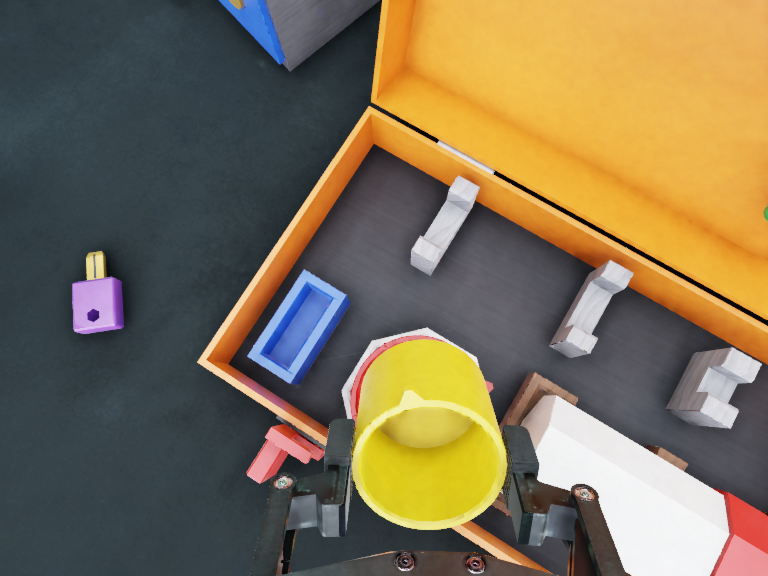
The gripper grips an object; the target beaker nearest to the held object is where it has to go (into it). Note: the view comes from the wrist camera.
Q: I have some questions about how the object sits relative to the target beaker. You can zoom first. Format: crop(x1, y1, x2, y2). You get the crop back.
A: crop(280, 280, 540, 540)
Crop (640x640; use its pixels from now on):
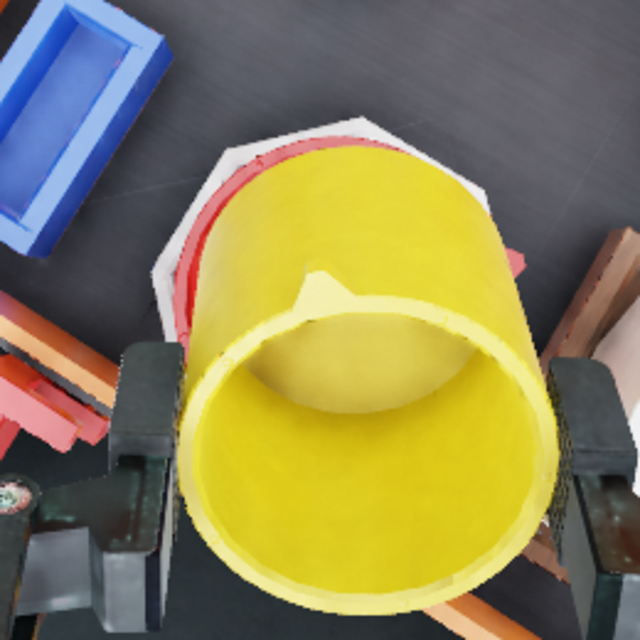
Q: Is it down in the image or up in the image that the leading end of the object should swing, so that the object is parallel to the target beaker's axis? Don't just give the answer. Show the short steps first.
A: Leading end at x=353, y=286
30 mm back along its center line: x=362, y=401
If it were straight, that would be at x=363, y=285
The difference has a component of 117.4 px down in the image
At about 7.68 px/mm, that's 117.4 / 7.68 = 15.3 mm
Its tail end leans asin(15.3 / 30) = 31° that way, so its leading end points up in the image
So: Down
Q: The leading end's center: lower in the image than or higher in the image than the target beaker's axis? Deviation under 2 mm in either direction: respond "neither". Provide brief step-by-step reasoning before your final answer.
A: Leading end at x=353, y=286, target beaker at x=338, y=301
Gap along the axis ≈ 18.5 mm
Pushed straight in, it lands at x=348, y=286
Its miss has a component of 15.8 px up in the image
Scale that way ≈ 6.06 px/mm
Offset = 15.8 / 6.06 = 2.6 mm
So: Higher
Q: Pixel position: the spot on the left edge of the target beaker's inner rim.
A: x=187, y=301
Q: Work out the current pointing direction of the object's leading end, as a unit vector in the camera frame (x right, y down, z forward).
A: [0.03, -0.33, 0.94]
